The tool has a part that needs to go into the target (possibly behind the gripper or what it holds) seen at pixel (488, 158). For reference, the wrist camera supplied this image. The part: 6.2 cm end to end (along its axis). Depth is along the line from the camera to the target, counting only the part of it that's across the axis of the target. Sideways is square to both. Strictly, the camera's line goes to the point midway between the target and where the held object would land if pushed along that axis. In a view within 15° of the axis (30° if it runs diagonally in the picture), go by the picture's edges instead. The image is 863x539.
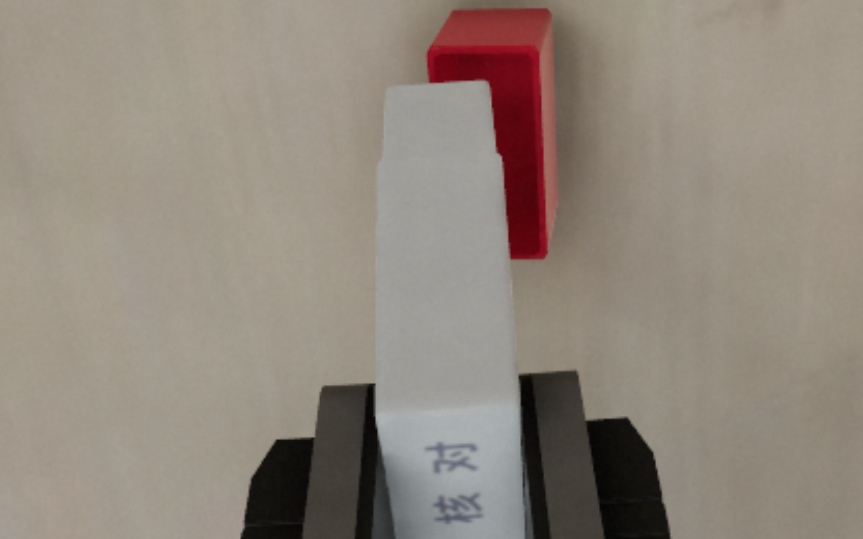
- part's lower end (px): (446, 180)
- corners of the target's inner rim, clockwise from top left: (431, 52), (533, 51), (541, 255), (449, 254)
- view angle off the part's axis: 36°
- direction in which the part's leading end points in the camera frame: [-0.07, -0.62, 0.78]
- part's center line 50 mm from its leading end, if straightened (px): (367, 363)
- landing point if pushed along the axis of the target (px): (456, 156)
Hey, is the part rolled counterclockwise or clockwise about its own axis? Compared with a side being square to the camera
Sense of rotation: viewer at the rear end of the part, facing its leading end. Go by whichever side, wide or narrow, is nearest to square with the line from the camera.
counterclockwise
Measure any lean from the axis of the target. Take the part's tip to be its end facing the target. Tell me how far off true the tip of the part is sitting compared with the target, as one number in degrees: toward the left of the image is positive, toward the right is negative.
14°
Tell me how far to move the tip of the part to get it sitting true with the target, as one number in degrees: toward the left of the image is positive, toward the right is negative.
-14°
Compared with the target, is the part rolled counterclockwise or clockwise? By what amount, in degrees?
clockwise, 1°
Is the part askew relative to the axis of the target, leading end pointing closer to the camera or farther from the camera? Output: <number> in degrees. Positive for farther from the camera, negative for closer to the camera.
-7
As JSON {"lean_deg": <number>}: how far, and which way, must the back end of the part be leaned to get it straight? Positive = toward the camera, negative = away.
{"lean_deg": 7}
